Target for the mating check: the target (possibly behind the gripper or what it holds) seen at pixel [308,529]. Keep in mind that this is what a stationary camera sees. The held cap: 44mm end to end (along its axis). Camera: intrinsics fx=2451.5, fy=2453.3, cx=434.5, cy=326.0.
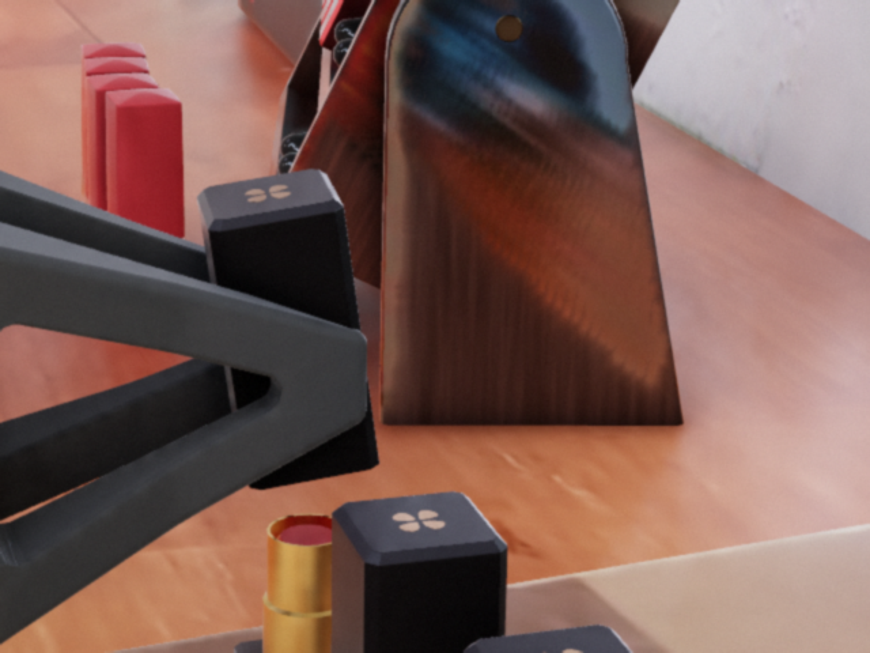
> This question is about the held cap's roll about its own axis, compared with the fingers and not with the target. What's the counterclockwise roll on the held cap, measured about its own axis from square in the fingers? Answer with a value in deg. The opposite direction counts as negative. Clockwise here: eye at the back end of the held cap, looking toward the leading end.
-7
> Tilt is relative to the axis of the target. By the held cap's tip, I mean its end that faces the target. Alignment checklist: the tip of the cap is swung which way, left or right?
right
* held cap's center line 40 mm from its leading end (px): (271,217)
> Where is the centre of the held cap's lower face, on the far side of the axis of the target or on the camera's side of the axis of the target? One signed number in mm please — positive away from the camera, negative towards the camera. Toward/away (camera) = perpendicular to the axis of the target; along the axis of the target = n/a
2.4
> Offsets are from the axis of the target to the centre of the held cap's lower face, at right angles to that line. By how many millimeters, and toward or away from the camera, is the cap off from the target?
2.4 mm away from the camera.
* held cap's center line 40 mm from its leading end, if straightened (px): (307,213)
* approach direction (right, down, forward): [-0.02, 0.95, 0.32]
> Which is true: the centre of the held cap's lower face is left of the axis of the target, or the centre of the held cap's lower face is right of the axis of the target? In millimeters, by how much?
left, 0.2 mm
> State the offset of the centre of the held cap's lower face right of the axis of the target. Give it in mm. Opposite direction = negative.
-0.2
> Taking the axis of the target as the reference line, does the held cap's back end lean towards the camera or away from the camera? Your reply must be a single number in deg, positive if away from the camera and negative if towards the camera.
-2
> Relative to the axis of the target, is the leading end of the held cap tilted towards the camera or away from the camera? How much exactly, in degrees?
away, 2°
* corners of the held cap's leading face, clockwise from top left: (235,442), (360,418), (381,467), (250,492)
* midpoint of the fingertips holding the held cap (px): (345,352)
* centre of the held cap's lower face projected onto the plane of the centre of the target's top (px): (306,524)
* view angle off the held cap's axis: 67°
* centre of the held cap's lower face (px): (307,454)
